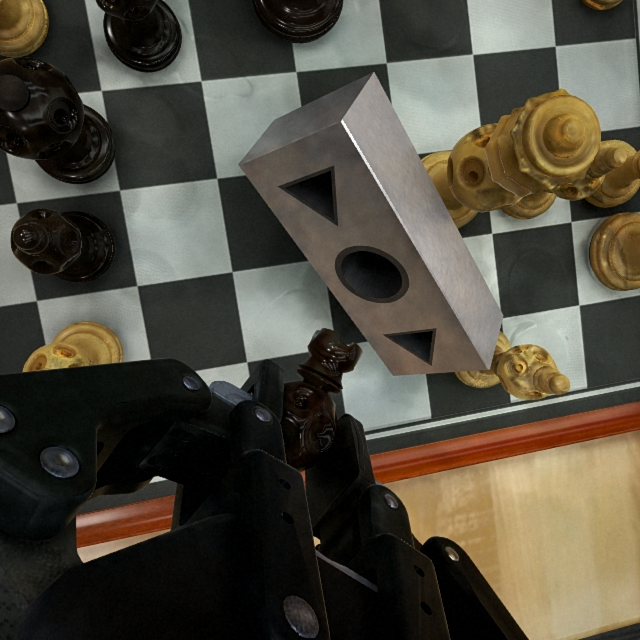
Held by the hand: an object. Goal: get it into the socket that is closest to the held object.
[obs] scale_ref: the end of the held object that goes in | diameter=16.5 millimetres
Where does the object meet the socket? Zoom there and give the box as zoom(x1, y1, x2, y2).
zoom(200, 230, 480, 510)
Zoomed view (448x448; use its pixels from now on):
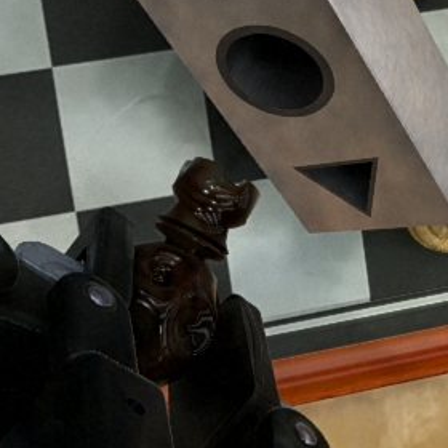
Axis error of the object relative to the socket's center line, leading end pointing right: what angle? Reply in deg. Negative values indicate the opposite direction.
2
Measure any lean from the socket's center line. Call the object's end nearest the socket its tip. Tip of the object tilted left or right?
Right
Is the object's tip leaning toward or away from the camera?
It's leaning toward the camera.
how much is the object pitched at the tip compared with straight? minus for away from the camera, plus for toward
+19°
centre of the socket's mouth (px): (273, 72)
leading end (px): (224, 175)
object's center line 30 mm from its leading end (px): (154, 313)
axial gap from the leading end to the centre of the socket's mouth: 29.5 mm
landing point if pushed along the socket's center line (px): (272, 74)
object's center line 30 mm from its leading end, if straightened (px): (165, 301)
